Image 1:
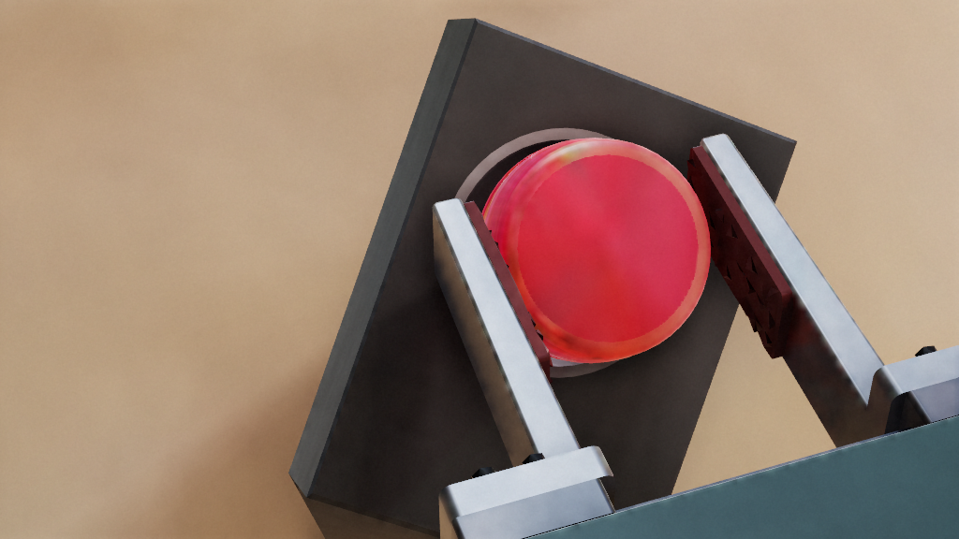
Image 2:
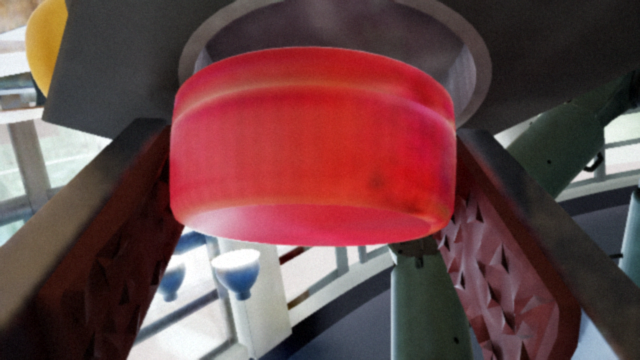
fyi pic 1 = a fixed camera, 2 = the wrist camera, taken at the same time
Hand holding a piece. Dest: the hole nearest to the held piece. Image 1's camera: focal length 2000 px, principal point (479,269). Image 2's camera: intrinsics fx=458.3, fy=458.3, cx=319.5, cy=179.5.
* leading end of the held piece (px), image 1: (583,251)
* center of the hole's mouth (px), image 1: (562,253)
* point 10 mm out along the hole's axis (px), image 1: (578,259)
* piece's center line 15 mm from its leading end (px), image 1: (605,248)
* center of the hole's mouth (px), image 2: (333,99)
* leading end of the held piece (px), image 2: (314,119)
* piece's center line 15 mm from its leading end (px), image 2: (312,215)
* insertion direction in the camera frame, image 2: [0.01, -0.92, 0.40]
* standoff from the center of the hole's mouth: 3.6 mm
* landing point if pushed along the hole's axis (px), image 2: (314,99)
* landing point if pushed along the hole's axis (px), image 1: (577,249)
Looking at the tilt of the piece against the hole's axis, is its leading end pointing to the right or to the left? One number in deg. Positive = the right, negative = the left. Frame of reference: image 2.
0
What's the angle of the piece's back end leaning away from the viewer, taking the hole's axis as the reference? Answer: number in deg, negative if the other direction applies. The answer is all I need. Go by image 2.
+8
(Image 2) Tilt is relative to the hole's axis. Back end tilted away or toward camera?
away
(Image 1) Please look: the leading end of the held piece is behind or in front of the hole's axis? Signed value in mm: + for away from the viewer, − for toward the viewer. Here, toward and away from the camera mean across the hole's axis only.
+2.4
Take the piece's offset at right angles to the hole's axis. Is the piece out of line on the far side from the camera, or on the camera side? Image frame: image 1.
On the far side from the camera, 2.4 mm.
